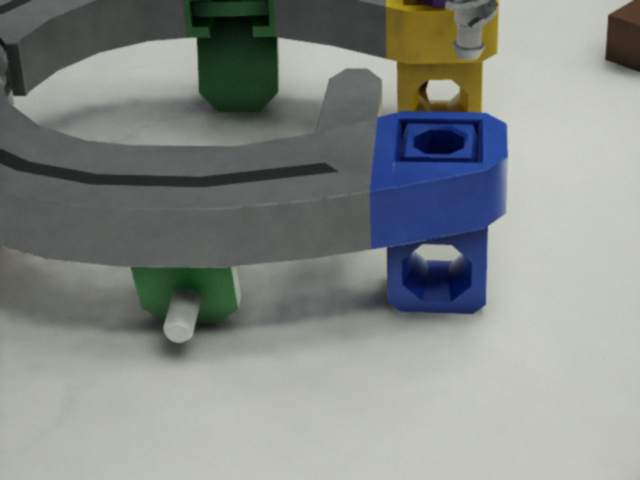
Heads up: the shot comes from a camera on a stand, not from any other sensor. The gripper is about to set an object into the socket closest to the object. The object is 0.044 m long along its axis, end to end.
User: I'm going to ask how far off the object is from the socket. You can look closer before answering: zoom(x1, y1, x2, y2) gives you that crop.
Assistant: zoom(310, 0, 610, 300)
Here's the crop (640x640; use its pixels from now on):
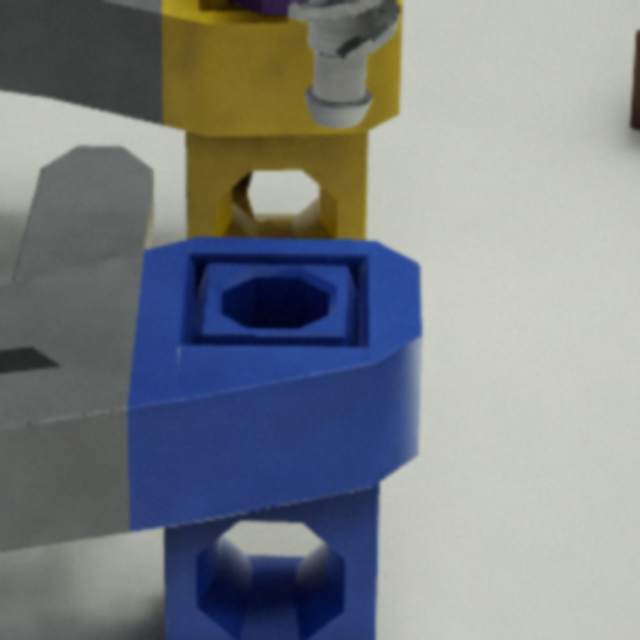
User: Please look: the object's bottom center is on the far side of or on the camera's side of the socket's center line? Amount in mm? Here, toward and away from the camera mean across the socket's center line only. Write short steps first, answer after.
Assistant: Bottom at (336, 120), socket at (275, 297)
Gap along the axis ≈ 25.2 mm
Pushed straight in, it lands at (333, 329)
Its miss has a component of 31.0 px towards the camera
Scale that way ≈ 4.6 px/mm
Offset = 31.0 / 4.6 = 6.7 mm
=> Camera's side, 6.7 mm
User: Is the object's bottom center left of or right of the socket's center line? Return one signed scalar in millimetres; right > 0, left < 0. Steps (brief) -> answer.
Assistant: Bottom at (336, 120), socket at (275, 297)
Gap along the axis ≈ 25.2 mm
Pushed straight in, it lands at (333, 329)
Its miss has a component of 58.4 px right
Scale that way ≈ 9.19 px/mm
Offset = 58.4 / 9.19 = 6.4 mm
=> +6.4
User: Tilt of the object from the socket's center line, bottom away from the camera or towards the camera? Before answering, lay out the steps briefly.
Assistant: If it were straight, the object would be seen about 63° from end-on
It's seen about 67° from end-on
Its upper end leans 67 - 63 = 4° away from the camera, so its bottom points towards the camera
=> Towards
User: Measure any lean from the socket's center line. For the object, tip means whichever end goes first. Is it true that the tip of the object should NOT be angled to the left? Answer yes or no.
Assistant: yes
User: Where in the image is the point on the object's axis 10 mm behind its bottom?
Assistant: (342, 30)
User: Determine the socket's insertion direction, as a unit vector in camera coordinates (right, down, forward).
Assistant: [0.04, 0.84, 0.55]
